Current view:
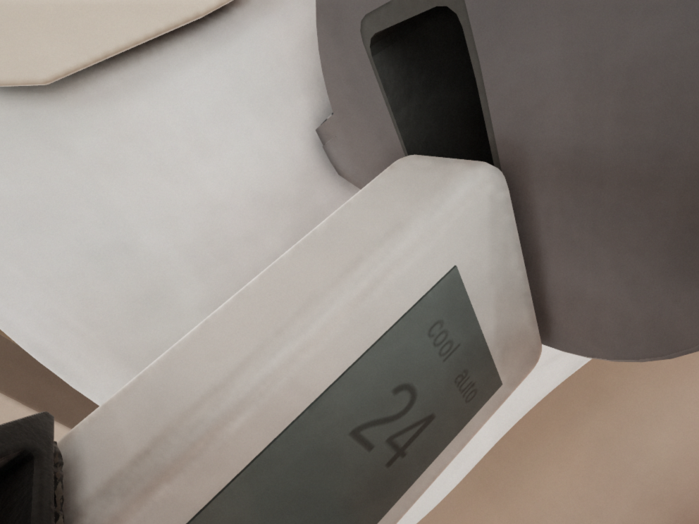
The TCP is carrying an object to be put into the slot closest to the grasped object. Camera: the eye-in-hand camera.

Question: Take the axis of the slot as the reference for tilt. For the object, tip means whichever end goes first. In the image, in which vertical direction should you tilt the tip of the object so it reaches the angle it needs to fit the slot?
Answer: Down
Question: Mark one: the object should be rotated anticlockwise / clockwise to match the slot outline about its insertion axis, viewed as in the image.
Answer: anticlockwise
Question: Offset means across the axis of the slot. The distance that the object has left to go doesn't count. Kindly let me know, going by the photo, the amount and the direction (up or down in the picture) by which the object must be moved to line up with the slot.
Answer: Up, 17.3 mm
